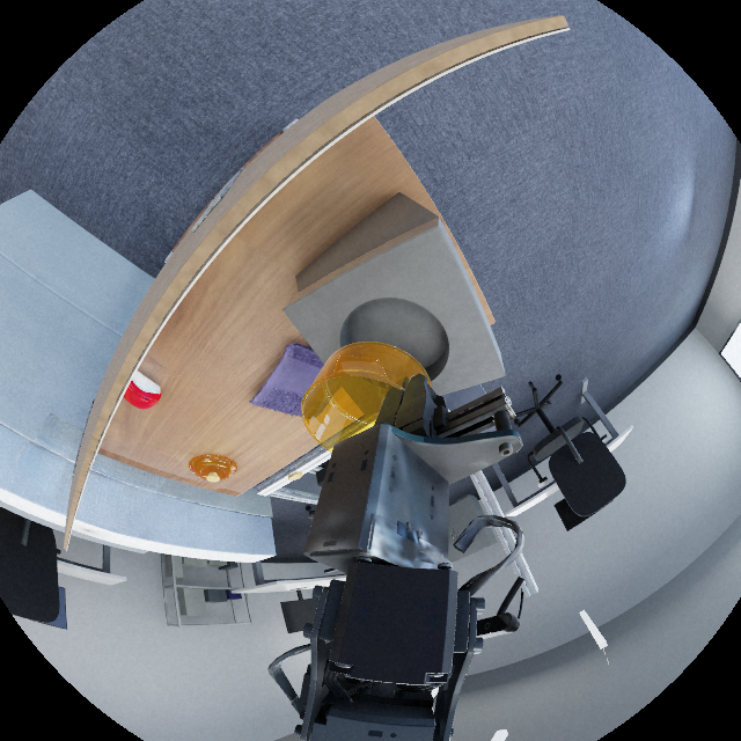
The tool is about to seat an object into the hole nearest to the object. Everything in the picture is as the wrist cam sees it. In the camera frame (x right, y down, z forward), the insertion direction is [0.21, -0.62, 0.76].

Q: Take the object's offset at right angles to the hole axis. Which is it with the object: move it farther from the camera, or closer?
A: Move it closer to the camera, 18.4 mm.
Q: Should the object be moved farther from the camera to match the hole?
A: No
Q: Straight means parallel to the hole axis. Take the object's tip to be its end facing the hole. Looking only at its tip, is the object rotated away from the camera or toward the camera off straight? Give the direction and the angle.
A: Away from the camera, 1.9°
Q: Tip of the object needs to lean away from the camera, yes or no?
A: No
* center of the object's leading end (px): (376, 388)
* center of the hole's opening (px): (393, 348)
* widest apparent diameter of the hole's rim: 111 px
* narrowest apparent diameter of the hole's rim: 90 px
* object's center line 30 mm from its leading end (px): (367, 417)
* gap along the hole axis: 26.8 mm
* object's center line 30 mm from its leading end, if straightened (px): (367, 418)
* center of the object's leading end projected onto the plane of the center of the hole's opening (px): (383, 365)
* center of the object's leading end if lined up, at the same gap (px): (387, 370)
